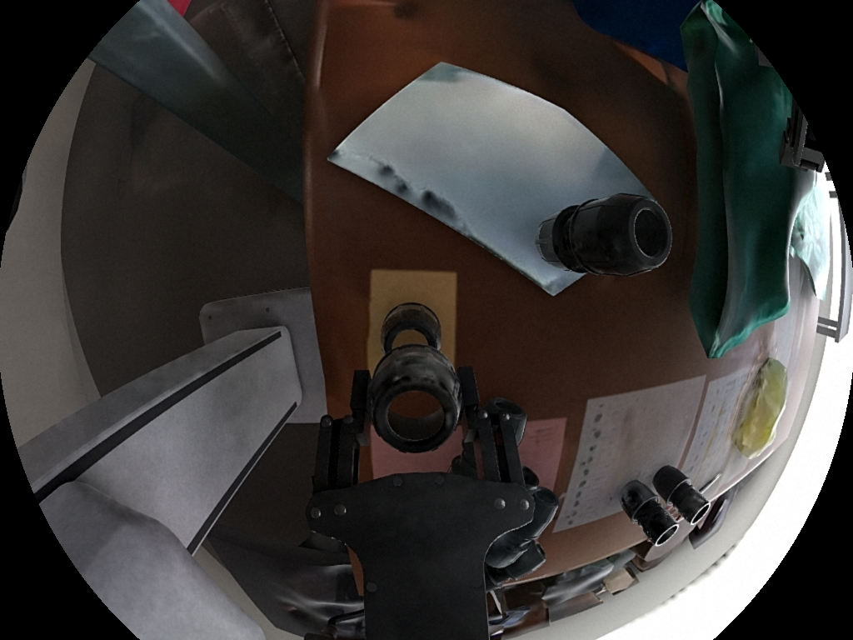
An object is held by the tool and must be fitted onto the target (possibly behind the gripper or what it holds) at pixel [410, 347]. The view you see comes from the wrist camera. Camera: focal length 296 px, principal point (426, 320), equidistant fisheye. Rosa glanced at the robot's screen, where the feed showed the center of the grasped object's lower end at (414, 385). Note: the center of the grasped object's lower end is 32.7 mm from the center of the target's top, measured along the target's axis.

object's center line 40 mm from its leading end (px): (415, 412)
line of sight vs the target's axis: 16 degrees
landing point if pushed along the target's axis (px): (414, 365)
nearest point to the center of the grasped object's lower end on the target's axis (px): (409, 364)
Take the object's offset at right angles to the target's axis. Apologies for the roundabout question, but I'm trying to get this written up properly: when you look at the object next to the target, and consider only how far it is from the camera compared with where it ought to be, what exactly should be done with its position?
Move it closer to the camera
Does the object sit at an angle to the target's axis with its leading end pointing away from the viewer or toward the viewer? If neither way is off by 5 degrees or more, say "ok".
away
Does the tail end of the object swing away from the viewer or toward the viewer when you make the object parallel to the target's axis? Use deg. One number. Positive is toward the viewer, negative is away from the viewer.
-6
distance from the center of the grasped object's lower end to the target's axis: 12.3 mm
